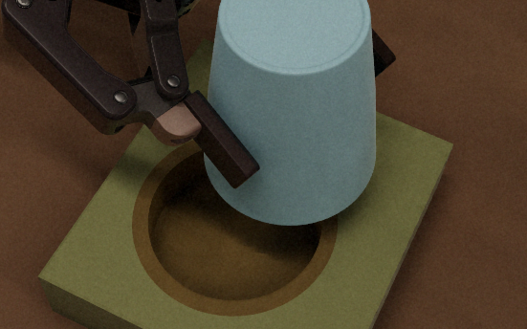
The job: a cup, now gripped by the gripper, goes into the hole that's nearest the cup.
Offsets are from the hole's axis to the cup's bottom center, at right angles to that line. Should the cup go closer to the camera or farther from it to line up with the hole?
Closer

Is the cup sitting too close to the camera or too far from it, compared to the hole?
Too far

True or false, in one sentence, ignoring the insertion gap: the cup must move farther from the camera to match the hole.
False, it must not move farther from the camera.

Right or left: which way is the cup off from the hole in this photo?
It's off to the right.

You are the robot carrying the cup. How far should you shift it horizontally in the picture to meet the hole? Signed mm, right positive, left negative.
-21.4 mm

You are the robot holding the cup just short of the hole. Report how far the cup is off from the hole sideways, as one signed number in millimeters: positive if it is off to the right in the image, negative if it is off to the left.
+21.4 mm

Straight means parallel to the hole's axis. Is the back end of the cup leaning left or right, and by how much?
Left, 2°

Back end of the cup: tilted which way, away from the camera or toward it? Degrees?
Away from the camera, 2°
